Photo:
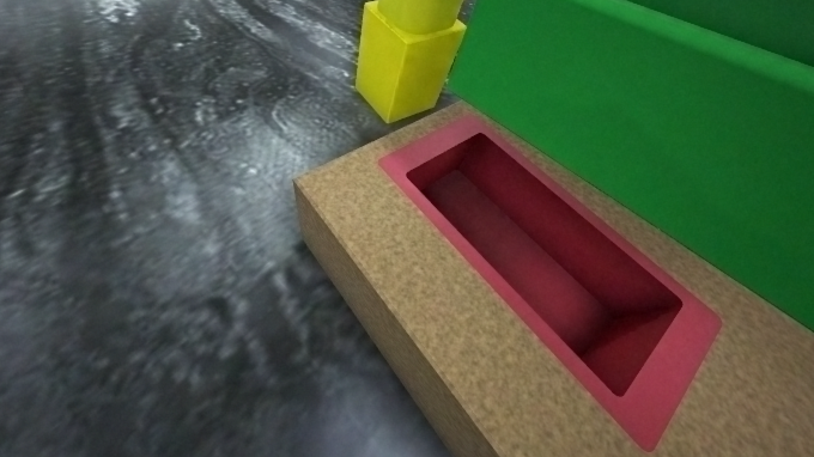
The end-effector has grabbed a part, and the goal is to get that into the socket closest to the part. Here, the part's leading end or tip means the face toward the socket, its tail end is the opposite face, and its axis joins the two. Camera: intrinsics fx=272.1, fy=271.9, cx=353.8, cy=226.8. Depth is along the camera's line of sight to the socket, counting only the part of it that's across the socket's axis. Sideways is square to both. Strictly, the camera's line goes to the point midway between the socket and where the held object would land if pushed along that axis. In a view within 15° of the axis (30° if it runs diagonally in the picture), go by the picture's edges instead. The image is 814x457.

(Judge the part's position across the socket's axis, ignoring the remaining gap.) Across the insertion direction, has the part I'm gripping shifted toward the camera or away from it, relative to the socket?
It has shifted away from the camera.
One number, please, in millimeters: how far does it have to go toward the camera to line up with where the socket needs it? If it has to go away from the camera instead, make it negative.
+1.0 mm
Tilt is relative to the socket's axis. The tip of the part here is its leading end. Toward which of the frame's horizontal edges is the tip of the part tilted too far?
Toward the bottom edge
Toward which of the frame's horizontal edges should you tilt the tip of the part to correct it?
Toward the top edge
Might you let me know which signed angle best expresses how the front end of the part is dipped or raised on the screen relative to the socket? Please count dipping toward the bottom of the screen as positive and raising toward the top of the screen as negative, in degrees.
+5°
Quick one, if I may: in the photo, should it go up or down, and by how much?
Down, 1.1 mm
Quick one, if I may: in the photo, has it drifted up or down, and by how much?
Up, 1.1 mm
